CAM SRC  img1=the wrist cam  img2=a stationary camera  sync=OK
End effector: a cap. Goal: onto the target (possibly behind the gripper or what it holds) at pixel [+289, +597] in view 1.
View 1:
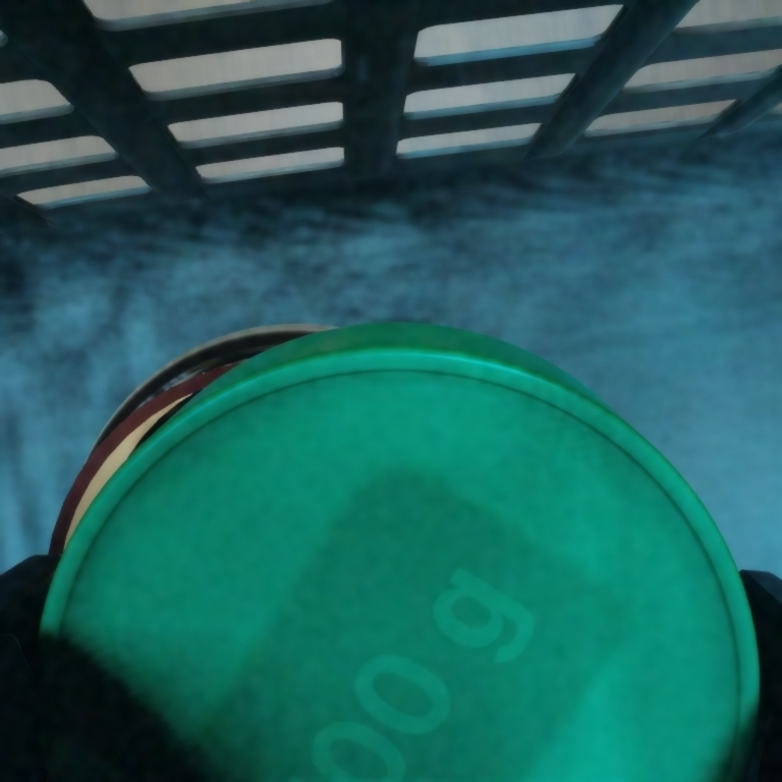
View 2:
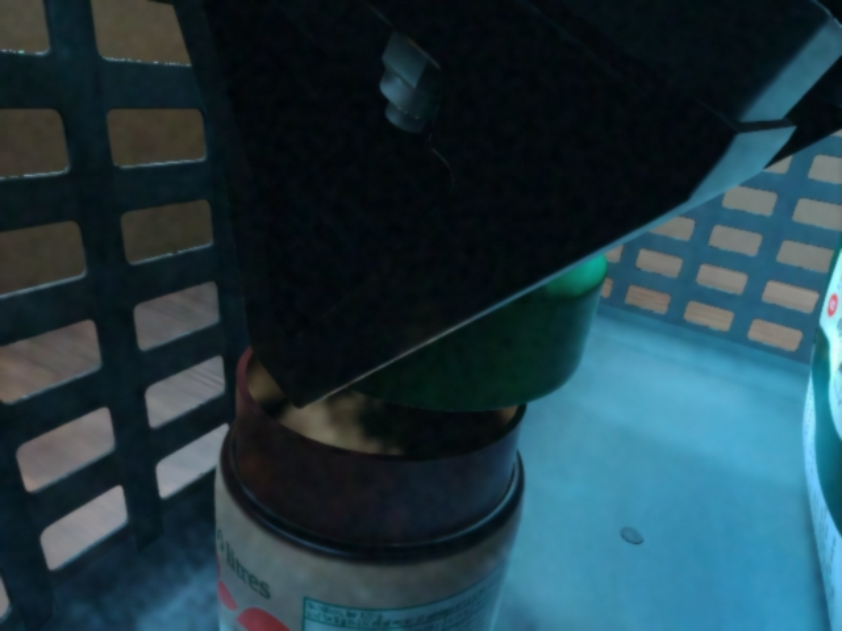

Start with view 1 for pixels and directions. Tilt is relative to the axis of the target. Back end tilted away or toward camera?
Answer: away
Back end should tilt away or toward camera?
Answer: toward
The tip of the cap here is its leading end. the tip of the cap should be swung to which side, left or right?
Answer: left
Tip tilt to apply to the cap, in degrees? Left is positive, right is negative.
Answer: +4°
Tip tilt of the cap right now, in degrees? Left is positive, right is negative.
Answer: -4°
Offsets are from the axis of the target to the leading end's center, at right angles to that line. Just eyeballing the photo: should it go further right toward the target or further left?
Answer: It should go further left.
